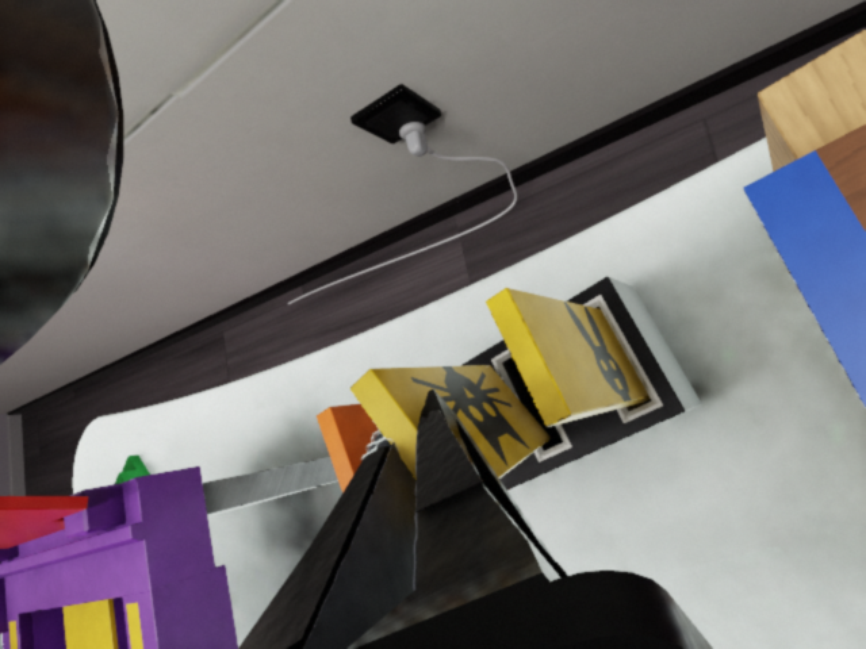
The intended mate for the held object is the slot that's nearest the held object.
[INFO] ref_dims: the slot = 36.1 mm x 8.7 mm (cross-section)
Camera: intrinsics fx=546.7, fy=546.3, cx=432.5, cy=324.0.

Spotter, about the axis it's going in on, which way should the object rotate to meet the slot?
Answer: Clockwise
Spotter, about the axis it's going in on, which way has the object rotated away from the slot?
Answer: Counterclockwise
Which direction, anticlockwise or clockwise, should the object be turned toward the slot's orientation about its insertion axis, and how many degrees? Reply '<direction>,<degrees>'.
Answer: clockwise,13
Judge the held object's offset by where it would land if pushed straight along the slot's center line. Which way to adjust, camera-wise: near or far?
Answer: Near.
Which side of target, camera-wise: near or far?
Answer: Far.
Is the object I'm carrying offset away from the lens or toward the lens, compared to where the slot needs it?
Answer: It's offset away from the lens.
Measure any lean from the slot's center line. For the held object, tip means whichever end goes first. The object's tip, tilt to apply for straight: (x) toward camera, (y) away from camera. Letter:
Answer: x
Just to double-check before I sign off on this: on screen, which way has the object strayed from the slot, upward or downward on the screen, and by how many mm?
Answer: Downward, 0.9 mm
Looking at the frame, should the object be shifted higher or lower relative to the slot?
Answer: Higher
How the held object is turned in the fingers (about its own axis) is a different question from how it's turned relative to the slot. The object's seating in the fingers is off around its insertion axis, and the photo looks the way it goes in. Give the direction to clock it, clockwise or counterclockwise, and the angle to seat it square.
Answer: clockwise, 13°
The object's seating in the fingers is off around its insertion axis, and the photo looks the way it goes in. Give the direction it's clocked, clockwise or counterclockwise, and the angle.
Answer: counterclockwise, 13°
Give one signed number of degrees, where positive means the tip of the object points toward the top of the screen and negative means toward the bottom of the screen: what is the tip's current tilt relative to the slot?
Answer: 2
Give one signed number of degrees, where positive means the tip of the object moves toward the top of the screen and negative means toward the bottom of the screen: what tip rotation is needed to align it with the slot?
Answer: -2
